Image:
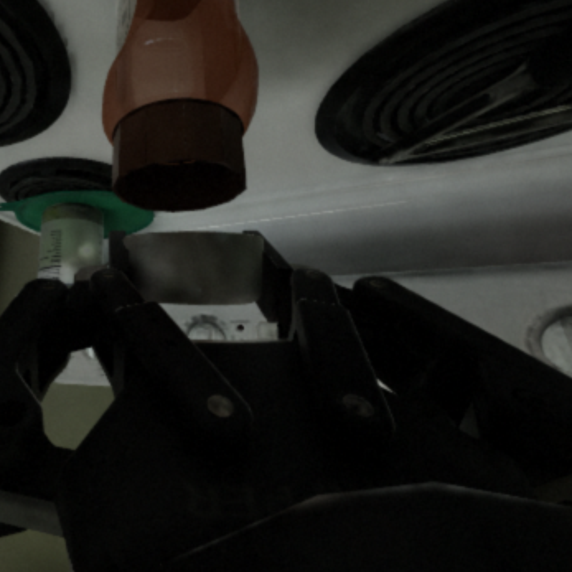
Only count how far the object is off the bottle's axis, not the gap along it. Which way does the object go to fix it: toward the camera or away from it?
Toward the camera, 21.7 mm.

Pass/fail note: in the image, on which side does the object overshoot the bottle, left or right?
Right

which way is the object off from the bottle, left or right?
right

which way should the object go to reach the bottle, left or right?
left

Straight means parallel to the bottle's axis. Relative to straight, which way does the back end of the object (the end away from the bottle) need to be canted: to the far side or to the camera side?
Camera side

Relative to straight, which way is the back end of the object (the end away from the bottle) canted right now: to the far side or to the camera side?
Far side

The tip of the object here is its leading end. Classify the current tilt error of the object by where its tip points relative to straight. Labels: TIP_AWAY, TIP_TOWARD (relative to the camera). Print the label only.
TIP_TOWARD
